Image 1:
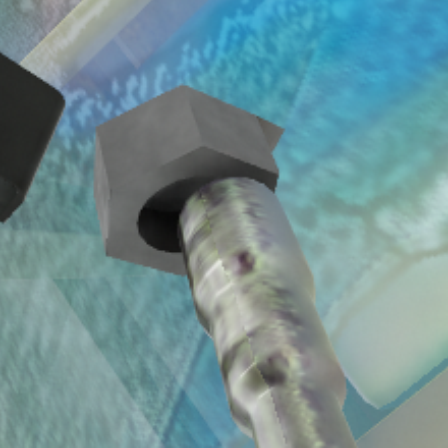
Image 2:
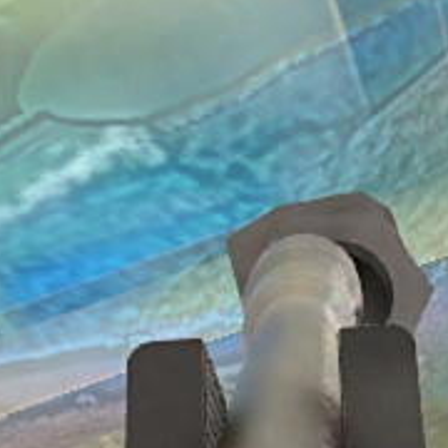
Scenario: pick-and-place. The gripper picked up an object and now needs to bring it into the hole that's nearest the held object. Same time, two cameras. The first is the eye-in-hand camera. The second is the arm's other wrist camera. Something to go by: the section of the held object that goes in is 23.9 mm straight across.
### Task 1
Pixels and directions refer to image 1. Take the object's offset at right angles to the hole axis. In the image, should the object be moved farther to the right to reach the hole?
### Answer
No

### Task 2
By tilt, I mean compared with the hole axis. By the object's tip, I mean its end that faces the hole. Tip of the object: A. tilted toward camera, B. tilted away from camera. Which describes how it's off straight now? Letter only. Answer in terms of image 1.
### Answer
B
